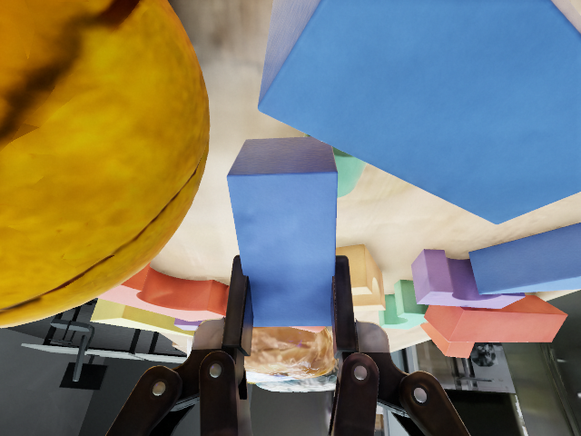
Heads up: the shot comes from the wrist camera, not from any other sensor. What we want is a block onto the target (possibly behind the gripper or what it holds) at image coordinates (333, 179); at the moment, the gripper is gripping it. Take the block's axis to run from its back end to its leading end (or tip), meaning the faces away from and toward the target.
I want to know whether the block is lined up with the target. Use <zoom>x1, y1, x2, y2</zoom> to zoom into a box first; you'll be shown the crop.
<zoom>190, 120, 410, 340</zoom>
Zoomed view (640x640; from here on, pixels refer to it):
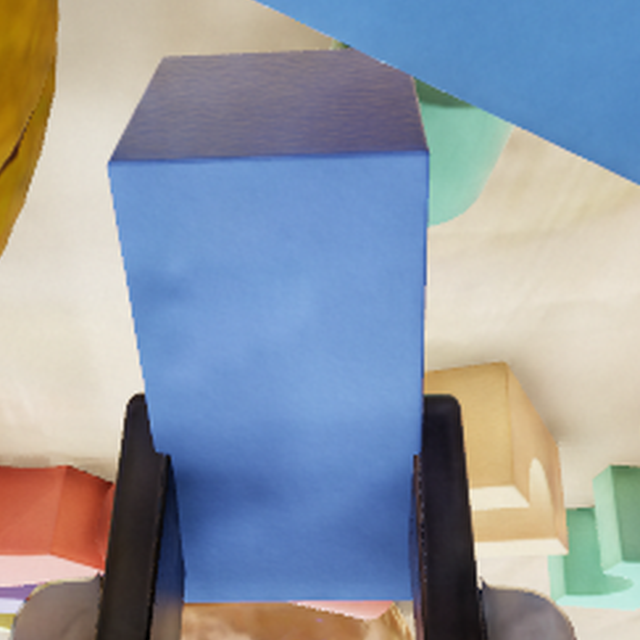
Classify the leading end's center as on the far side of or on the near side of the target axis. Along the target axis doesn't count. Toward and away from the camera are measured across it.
near side
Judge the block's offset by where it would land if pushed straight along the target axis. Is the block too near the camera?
Yes
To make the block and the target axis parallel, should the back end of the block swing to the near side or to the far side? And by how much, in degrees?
far side, 27°
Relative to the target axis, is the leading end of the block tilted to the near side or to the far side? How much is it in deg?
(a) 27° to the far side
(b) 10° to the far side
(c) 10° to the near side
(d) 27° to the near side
a
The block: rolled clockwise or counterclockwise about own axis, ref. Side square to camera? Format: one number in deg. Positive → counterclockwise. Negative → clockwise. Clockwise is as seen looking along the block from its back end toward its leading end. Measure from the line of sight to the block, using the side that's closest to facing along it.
6
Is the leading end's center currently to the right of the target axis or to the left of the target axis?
left
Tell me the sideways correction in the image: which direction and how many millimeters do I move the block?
Right, 21.0 mm
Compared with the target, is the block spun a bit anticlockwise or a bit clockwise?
anticlockwise
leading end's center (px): (295, 268)
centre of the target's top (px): (418, 174)
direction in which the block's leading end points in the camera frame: [0.04, -0.53, 0.85]
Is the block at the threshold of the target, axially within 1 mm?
no
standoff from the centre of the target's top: 21.9 mm
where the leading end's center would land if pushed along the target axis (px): (302, 165)
